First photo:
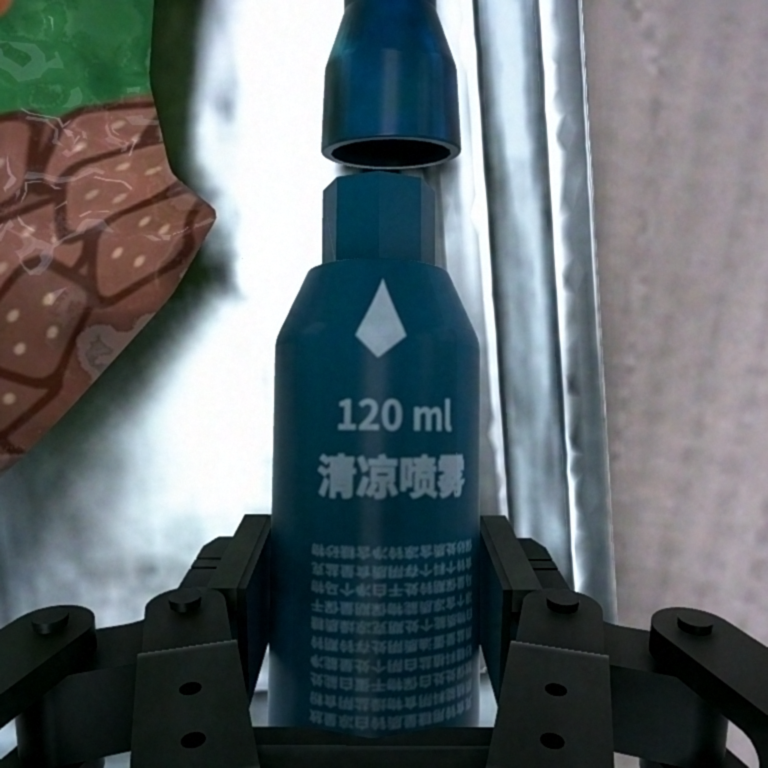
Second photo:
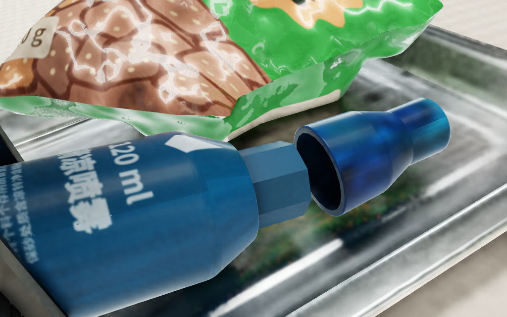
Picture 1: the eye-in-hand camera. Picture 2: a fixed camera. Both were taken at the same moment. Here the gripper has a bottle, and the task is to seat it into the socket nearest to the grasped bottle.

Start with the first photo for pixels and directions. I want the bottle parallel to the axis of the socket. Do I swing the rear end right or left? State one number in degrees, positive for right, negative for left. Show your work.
Leading end at (378, 191)
50 mm back along its center line: (376, 429)
If it were straight, that would be at (380, 427)
The difference has a component of 3.6 px left
At about 4.75 px/mm, that's 3.6 / 4.75 = 0.8 mm
Its rear end leans asin(0.8 / 50) = 1° that way, so its leading end points right
So: 1
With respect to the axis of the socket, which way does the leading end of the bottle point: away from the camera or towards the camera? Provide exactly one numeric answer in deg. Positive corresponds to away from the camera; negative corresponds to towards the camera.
9
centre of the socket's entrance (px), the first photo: (391, 154)
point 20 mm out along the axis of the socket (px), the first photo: (391, 251)
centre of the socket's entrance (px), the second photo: (317, 171)
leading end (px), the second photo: (291, 177)
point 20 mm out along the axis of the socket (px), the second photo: (258, 197)
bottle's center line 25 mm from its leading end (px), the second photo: (214, 198)
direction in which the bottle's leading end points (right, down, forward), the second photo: [0.91, -0.22, 0.35]
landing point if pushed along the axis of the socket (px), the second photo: (313, 168)
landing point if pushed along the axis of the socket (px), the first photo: (378, 154)
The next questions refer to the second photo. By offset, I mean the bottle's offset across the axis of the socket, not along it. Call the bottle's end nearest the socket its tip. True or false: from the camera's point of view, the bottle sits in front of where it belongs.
False
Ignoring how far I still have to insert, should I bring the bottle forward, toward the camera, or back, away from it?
I should bring it forward.
